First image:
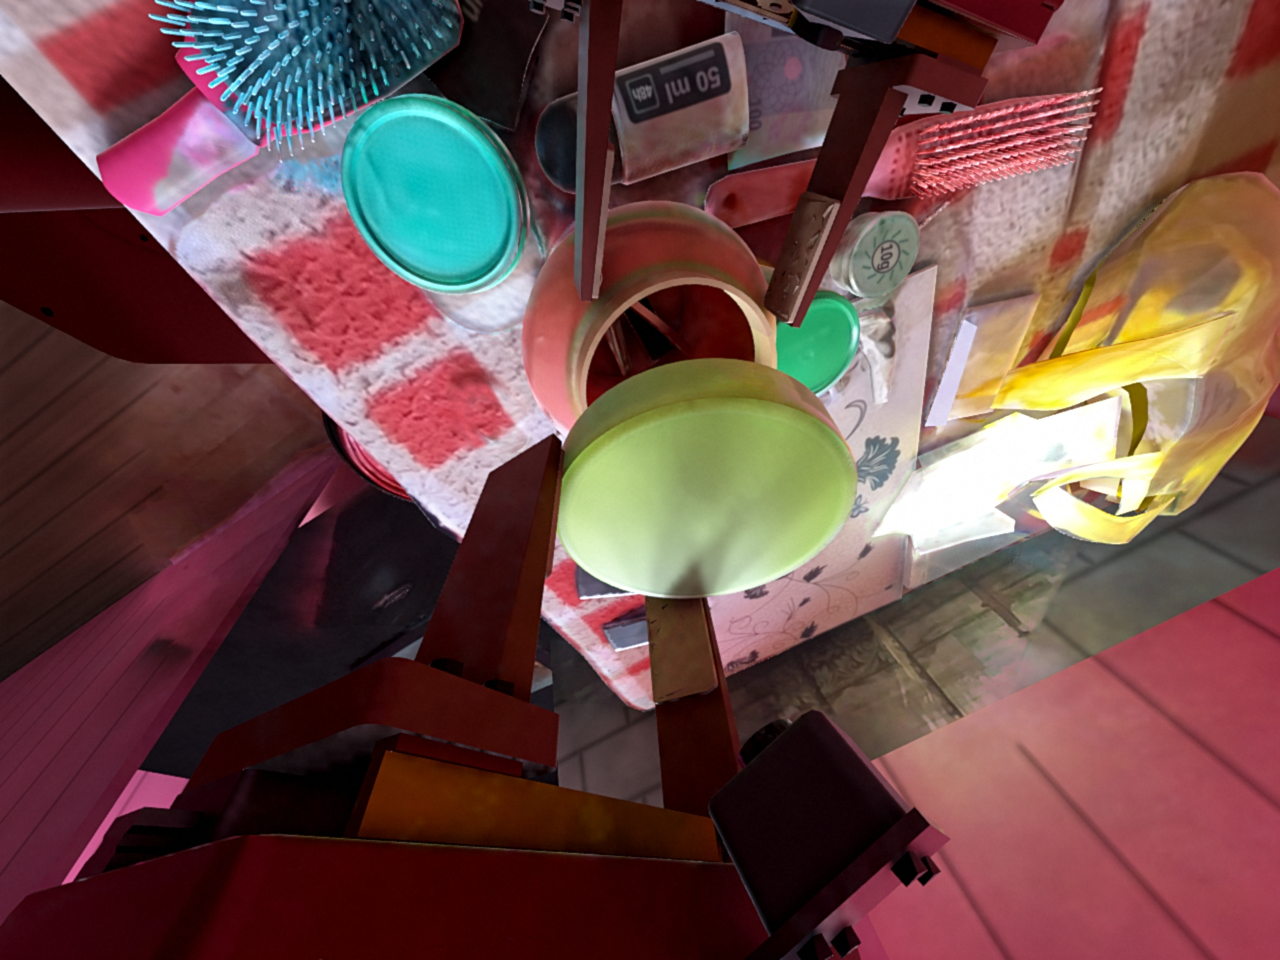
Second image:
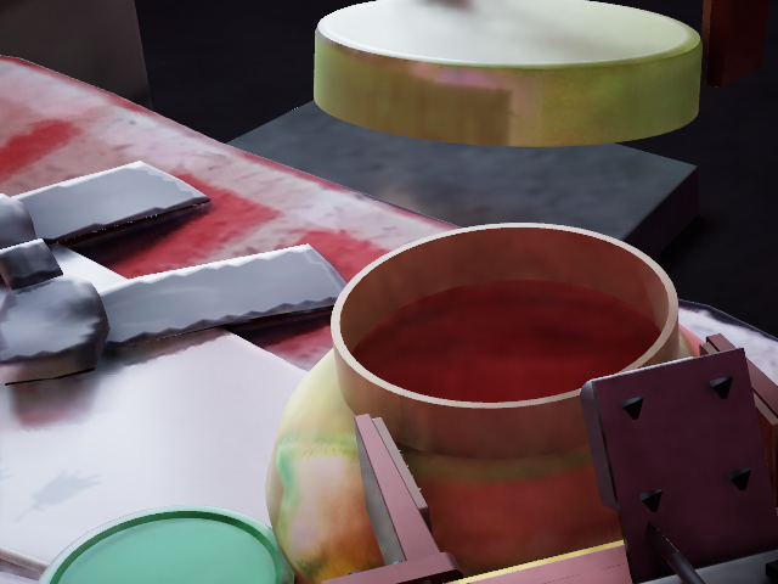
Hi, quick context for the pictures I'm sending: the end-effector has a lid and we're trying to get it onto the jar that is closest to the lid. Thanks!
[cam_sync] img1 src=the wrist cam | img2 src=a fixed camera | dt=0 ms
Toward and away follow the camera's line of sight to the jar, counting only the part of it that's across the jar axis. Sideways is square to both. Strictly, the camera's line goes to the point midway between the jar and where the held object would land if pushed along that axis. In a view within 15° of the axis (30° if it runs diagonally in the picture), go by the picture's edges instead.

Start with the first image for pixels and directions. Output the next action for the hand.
Swing the lid's rear end 14.5° right, pivoting on its leading end. Shift the lid 14.5 mm right and 4.3 mm to the near side. Then push it straight on.
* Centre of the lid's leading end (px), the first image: (695, 483)
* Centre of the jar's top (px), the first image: (682, 389)
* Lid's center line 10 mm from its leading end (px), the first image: (699, 508)
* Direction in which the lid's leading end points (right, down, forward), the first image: [-0.03, -0.70, 0.71]
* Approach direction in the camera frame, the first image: [-0.23, -0.56, 0.79]
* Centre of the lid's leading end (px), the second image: (505, 99)
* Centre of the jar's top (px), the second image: (503, 308)
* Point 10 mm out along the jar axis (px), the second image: (500, 270)
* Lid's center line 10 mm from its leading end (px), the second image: (507, 54)
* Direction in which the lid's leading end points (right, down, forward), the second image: [-0.02, 0.95, 0.31]
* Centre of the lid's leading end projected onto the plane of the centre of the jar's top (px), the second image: (517, 273)
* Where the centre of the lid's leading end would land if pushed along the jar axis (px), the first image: (657, 419)
